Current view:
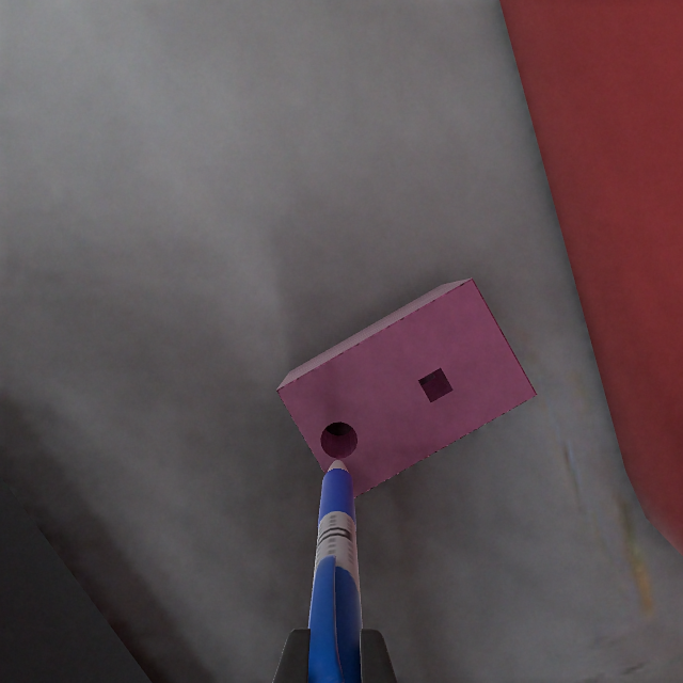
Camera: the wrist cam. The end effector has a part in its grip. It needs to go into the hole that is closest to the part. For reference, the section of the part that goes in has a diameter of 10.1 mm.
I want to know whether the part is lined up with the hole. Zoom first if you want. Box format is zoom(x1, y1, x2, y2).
zoom(270, 400, 410, 540)
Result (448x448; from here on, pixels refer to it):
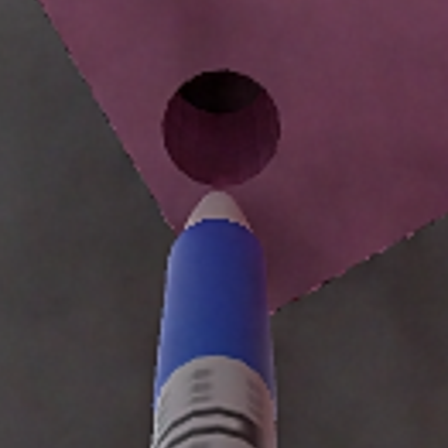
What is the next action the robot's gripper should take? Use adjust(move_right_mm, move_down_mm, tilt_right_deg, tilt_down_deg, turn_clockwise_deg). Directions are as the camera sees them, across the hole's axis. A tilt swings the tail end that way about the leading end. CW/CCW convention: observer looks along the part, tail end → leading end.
adjust(0.4, -8.7, 0, 0, 0)
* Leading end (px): [217, 209]
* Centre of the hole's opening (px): [221, 128]
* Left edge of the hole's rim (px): [161, 128]
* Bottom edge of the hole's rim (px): [221, 187]
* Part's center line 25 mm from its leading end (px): [216, 276]
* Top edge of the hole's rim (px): [221, 69]
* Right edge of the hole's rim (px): [281, 128]
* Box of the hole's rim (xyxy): [161, 69, 281, 187]
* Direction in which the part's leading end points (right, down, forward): [0.00, -0.06, 1.00]
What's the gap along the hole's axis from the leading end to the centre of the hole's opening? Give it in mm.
Hard to tell from nearly end-on: roughly 0 to 7 mm. A look from the side would settle it.
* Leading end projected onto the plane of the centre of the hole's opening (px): [217, 202]
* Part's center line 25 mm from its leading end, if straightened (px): [218, 277]
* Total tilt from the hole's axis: 0°
